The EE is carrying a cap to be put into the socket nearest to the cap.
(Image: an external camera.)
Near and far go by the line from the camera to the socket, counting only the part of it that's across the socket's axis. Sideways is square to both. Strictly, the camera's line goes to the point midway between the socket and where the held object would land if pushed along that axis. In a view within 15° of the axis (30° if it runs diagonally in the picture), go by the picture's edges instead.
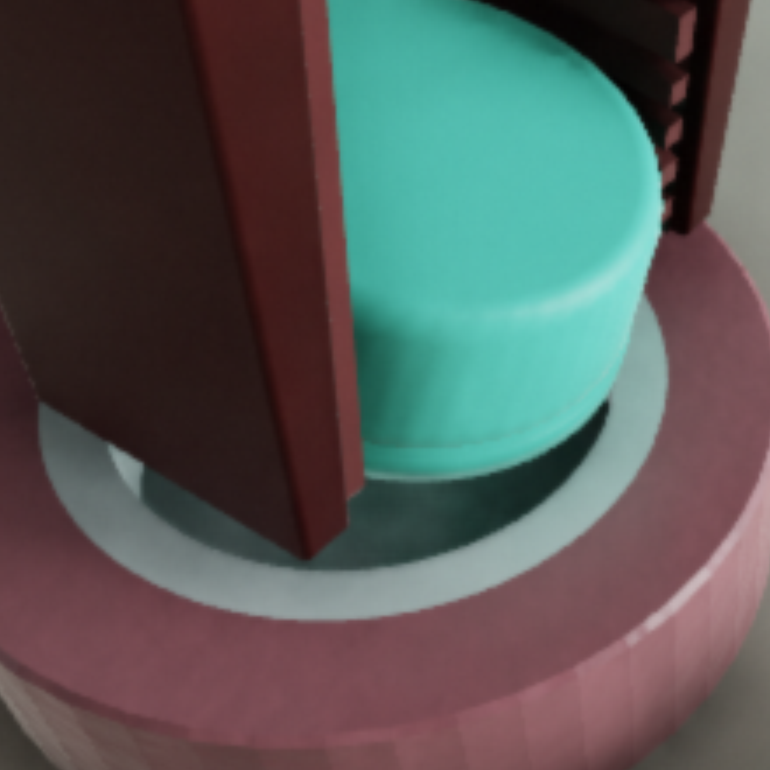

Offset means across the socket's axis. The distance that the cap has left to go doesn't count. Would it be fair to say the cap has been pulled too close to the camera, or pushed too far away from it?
pushed
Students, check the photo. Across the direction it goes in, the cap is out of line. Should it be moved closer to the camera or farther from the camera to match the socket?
Closer
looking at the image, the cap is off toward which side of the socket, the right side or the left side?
the right side
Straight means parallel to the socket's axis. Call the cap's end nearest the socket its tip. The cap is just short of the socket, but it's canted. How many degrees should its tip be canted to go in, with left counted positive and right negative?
-12°
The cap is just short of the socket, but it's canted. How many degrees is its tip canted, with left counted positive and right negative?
+12°
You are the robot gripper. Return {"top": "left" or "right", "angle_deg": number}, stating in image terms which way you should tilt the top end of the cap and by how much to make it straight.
{"top": "left", "angle_deg": 12}
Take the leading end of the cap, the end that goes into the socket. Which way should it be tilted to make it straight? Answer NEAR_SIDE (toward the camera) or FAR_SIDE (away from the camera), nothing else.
NEAR_SIDE
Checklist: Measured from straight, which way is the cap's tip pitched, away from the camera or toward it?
The tip is pitched 7° away from the camera.
